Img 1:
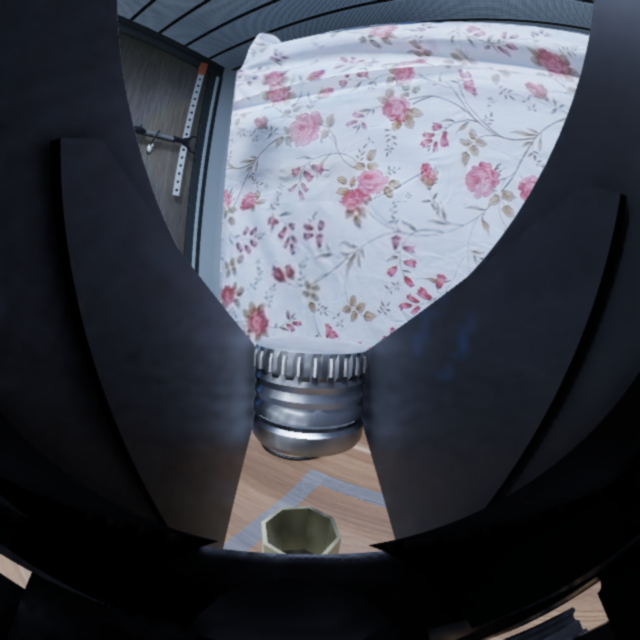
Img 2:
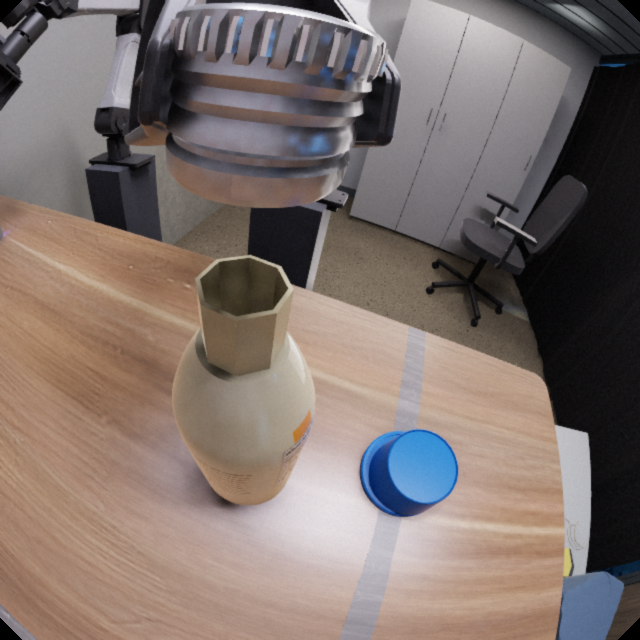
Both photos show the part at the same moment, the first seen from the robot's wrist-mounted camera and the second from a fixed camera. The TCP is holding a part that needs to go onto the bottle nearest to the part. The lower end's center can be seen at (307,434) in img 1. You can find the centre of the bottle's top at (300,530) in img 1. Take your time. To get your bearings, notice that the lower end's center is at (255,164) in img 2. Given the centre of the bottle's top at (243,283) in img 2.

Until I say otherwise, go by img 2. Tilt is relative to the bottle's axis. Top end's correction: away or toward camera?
away
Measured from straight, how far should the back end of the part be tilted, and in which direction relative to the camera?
7°, away from the camera
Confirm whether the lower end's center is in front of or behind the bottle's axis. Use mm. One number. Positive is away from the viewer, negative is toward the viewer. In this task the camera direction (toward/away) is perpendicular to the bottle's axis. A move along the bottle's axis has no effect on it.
-7.2
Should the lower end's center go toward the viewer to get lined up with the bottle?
No
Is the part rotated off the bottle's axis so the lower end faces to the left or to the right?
Left
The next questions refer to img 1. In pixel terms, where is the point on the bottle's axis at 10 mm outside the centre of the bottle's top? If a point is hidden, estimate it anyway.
(302,511)
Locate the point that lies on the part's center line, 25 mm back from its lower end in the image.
(311,354)
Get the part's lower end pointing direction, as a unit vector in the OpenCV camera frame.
[-0.06, 1.00, 0.05]
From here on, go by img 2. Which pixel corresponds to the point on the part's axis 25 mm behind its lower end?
(280,34)
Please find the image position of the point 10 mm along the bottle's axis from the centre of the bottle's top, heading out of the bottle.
(244,253)
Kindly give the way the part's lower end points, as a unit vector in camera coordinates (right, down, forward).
[-0.24, 0.59, 0.77]
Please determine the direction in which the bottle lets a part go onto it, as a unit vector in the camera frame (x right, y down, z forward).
[-0.20, 0.68, 0.71]
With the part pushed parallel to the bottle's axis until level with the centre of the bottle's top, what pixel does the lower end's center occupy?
(245,301)
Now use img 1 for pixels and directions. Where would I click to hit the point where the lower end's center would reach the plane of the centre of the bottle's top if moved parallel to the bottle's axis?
(301,517)
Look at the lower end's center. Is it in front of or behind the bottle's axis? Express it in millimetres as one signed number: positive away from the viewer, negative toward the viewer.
7.2
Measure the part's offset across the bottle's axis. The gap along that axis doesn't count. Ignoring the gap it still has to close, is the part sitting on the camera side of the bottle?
No
